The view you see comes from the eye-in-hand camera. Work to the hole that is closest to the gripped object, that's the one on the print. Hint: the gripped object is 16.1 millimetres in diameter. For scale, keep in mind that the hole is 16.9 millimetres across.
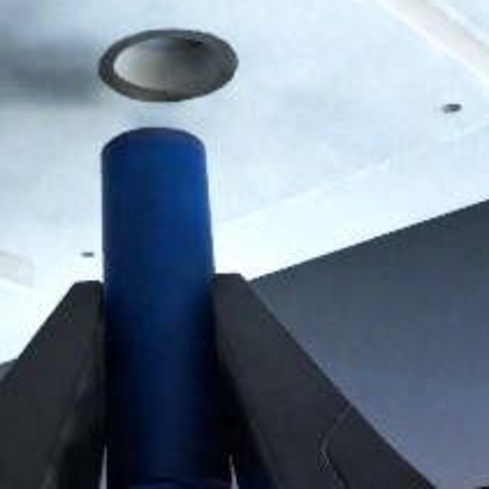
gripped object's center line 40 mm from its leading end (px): (166, 419)
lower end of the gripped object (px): (153, 150)
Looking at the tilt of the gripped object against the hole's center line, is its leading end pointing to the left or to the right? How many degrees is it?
left, 1°
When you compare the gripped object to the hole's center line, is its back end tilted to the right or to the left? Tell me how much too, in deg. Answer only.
right, 1°
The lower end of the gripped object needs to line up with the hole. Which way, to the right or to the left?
right
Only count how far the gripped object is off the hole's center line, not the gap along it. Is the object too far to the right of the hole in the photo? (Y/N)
N
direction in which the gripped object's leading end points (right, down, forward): [-0.04, -0.84, 0.53]
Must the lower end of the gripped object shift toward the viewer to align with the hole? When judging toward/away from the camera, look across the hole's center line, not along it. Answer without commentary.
yes
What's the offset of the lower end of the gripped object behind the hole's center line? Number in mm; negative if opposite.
3.1
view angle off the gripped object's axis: 62°
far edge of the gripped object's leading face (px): (154, 174)
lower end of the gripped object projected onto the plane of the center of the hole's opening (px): (150, 78)
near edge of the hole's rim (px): (167, 37)
